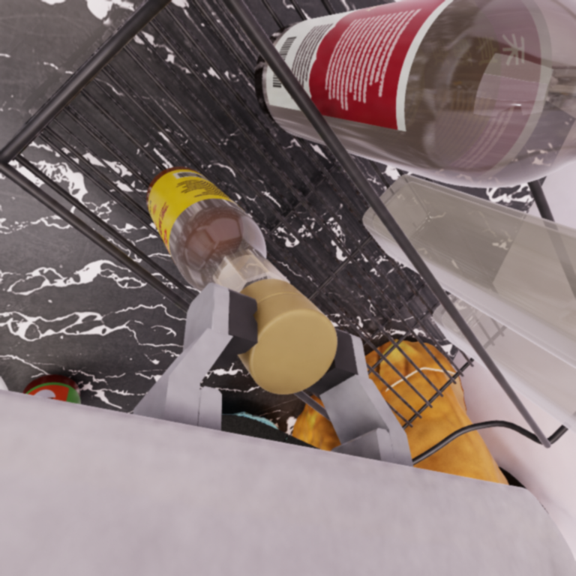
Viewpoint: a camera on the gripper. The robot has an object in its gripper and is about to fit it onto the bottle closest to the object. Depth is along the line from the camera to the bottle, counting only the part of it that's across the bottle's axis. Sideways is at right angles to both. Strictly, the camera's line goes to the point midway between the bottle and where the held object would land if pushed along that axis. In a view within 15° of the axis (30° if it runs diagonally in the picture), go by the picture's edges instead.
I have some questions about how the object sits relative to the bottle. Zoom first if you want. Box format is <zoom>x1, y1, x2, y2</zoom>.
<zoom>180, 260, 340, 420</zoom>
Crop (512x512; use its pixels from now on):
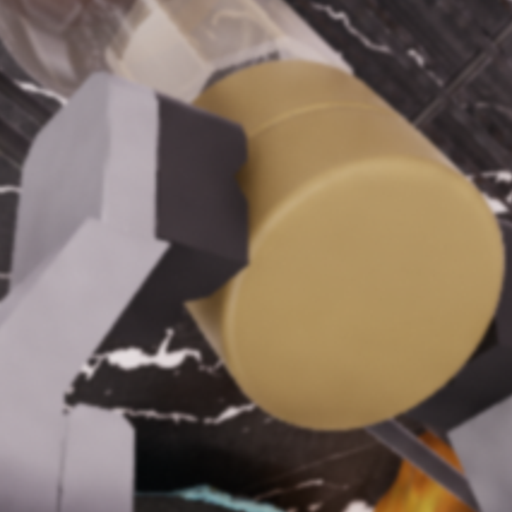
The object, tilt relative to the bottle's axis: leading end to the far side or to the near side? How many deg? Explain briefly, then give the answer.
If it were straight, the object would be seen about 35° from end-on
It's seen about 33° from end-on
Its rear end leans 35 - 33 = 2° to the near side, so its leading end points to the far side
Final answer: 2° to the far side
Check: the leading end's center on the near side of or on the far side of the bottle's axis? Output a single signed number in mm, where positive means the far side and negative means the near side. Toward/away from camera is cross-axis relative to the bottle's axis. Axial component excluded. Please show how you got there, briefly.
Leading end at (273, 184), bottle at (264, 139)
Gap along the axis ≈ 2.8 mm
Pushed straight on, it lands at (264, 173)
Its miss has a component of 26.9 px to the far side
Scale that way ≈ 7.57 px/mm
Offset = 26.9 / 7.57 = 3.6 mm
Final answer: 3.6
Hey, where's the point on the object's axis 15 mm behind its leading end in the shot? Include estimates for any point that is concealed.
(326, 247)
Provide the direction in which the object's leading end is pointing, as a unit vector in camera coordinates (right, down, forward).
[-0.39, -0.36, 0.85]
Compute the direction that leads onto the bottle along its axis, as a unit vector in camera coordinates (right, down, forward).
[-0.39, -0.41, 0.83]
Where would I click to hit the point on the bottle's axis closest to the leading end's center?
(273, 150)
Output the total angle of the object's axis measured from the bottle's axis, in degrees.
3
